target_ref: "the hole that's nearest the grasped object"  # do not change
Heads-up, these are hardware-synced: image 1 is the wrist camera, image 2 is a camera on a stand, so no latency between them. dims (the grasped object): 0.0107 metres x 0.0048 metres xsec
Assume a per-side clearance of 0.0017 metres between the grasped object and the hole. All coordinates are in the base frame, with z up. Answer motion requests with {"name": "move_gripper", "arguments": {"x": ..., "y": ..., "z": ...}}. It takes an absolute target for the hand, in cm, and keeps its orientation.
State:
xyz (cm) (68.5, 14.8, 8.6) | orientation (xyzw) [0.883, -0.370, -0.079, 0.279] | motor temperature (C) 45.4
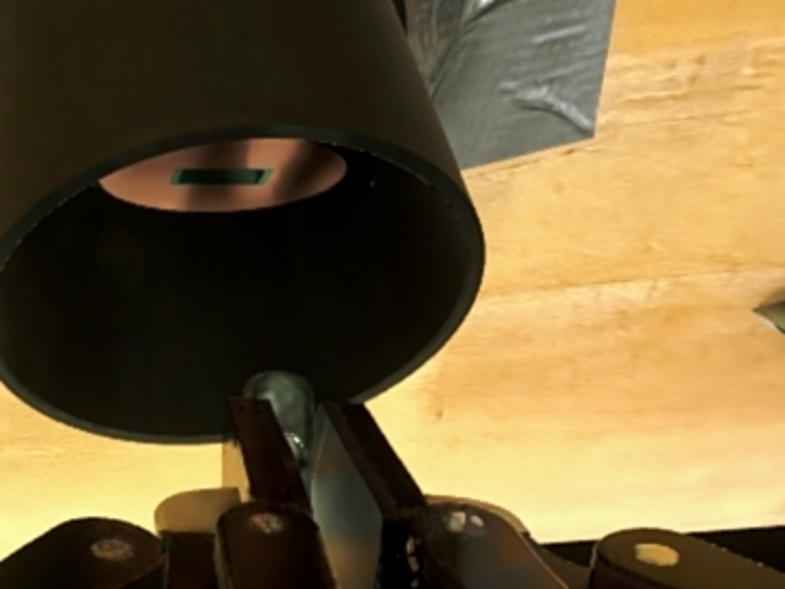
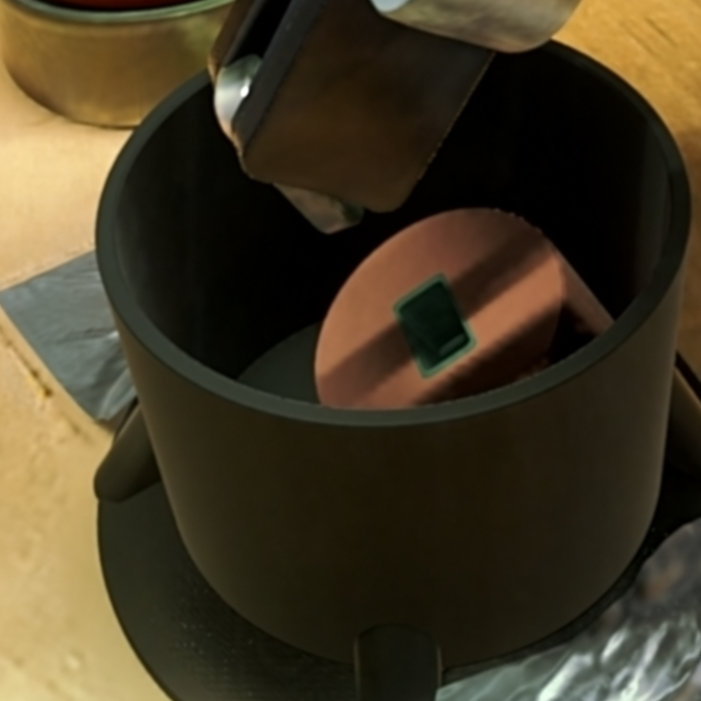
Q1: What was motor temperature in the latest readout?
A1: 45.4 C

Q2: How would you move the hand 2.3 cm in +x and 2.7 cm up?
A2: {"name": "move_gripper", "arguments": {"x": 70.8, "y": 14.8, "z": 11.3}}
